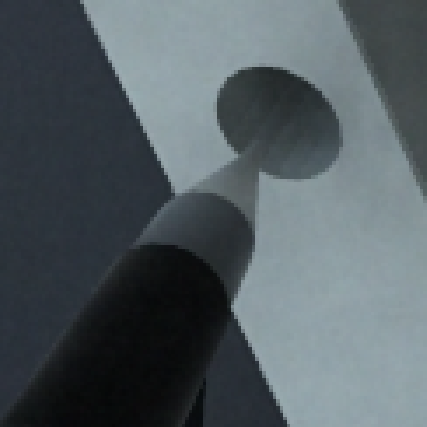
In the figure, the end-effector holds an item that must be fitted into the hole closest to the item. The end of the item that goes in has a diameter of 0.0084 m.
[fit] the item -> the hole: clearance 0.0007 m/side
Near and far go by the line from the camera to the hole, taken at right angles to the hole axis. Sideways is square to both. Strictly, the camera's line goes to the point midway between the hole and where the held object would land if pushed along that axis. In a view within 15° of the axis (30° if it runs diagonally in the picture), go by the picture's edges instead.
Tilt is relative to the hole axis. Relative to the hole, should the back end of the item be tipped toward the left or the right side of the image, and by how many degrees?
Toward the left side, 2 degrees

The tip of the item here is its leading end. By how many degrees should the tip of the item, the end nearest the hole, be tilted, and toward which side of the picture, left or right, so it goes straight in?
2° to the right

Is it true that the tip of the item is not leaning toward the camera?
Yes

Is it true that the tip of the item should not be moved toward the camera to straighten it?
No
